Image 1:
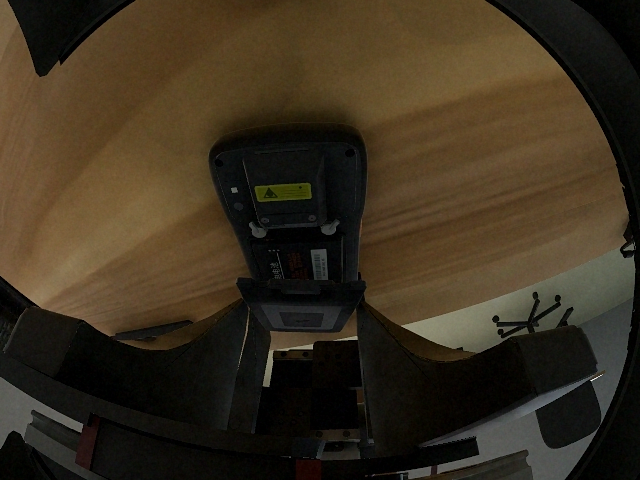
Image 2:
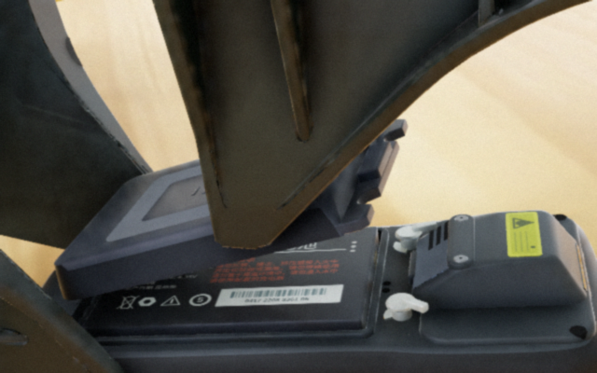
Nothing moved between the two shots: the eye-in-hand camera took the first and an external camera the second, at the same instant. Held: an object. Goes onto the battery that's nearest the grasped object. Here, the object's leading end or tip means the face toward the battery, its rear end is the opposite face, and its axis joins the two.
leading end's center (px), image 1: (302, 306)
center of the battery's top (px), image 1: (302, 282)
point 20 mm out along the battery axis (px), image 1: (301, 310)
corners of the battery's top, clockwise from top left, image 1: (249, 244), (342, 241), (341, 309), (274, 310)
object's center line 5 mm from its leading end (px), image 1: (302, 314)
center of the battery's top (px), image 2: (236, 272)
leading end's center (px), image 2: (231, 213)
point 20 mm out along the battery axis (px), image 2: (223, 207)
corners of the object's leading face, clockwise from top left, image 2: (131, 201), (409, 124), (368, 229), (40, 308)
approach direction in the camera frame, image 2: [0.14, 0.90, 0.41]
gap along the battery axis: 18 mm
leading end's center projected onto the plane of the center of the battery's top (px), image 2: (242, 274)
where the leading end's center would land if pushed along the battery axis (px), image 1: (303, 280)
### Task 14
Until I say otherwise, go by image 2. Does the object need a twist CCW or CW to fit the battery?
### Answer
It needs a 6° twist CCW.
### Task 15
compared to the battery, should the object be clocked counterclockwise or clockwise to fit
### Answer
counterclockwise
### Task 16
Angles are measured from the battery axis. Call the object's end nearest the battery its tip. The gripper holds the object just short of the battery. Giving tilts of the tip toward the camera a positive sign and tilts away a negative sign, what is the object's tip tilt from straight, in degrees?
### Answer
+5°
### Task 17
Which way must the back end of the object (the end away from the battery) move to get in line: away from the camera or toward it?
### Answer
Toward it
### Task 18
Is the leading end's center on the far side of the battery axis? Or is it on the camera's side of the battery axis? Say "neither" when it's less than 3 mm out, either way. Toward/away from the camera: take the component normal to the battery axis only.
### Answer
neither
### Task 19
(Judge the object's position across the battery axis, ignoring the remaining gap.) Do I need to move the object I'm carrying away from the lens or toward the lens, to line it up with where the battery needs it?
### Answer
I need to move it away from the lens.
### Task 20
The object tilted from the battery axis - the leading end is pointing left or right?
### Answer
right
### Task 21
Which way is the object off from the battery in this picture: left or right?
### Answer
right
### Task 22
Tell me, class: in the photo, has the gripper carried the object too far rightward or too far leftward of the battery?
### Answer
It has carried it too far rightward.
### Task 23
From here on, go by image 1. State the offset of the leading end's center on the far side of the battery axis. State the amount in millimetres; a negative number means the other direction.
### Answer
-2
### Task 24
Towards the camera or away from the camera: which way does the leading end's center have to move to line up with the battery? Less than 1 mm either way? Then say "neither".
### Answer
away
